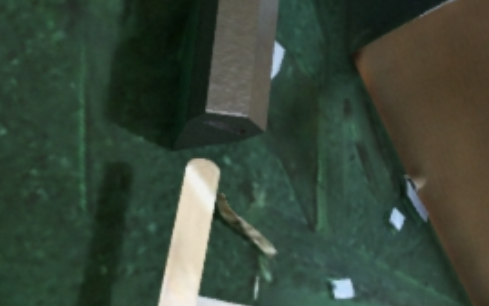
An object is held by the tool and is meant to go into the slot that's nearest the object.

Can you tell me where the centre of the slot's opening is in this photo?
(225, 126)

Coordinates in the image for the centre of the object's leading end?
(204, 160)

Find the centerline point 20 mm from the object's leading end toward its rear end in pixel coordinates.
(189, 232)

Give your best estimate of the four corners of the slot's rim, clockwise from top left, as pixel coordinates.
(202, 122), (211, 118), (248, 131), (239, 134)

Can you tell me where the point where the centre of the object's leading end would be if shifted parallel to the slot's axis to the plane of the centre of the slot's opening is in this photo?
(209, 122)

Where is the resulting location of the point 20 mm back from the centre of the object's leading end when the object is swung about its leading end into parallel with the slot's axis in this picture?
(196, 234)

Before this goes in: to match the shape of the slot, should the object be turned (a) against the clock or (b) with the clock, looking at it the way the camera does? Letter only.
b

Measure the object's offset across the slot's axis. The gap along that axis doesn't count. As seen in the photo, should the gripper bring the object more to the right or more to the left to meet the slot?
It should bring it more to the right.

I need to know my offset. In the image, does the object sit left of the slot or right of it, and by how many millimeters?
Left of it, 4.4 mm

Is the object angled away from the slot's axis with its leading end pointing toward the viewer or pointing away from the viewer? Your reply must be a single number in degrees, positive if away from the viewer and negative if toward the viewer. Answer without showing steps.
+3
